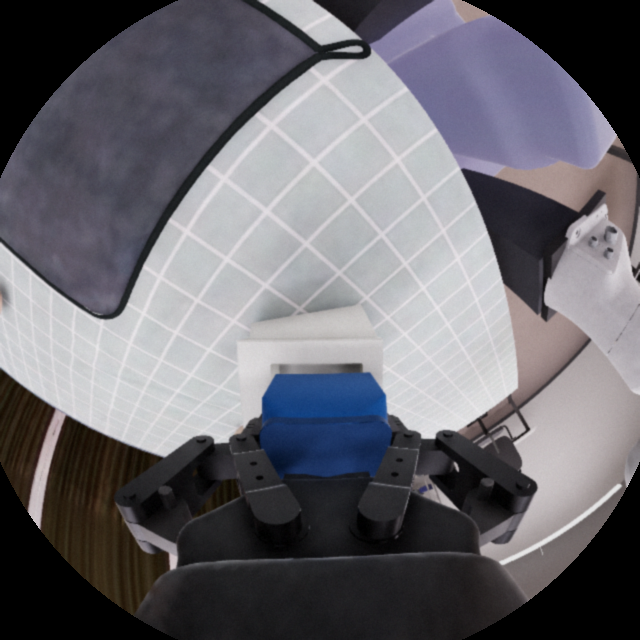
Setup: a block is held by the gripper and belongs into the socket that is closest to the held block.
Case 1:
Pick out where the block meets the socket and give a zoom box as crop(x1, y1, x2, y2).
crop(250, 320, 430, 500)
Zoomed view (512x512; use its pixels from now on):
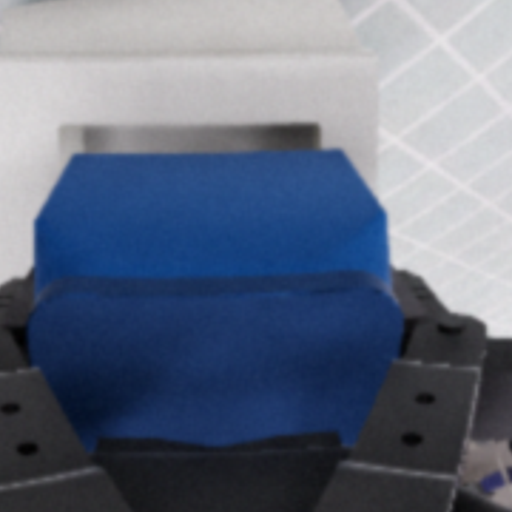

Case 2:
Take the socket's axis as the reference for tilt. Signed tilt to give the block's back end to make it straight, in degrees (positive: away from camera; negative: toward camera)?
-3.8°

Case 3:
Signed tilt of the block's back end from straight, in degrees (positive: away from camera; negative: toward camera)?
+3.8°

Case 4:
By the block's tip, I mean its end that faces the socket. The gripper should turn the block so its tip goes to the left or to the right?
So the tip goes to the right.

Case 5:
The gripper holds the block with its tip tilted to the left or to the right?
The tip is tilted to the left.

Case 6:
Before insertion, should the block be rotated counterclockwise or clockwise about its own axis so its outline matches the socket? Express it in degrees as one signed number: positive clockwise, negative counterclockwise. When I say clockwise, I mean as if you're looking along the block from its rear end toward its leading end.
-0.6

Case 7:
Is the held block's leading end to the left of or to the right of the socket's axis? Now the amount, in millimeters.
right, 6.0 mm

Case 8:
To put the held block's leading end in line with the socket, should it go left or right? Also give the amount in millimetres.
left, 6.0 mm

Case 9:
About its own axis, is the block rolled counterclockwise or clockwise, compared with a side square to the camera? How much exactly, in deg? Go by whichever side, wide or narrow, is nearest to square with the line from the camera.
clockwise, 1.4°
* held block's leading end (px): [209, 274]
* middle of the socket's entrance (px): [189, 250]
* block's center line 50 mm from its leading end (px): [214, 403]
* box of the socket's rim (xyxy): [57, 122, 321, 360]
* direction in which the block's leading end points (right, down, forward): [0.00, -0.08, 1.00]
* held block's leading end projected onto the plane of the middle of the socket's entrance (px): [212, 260]
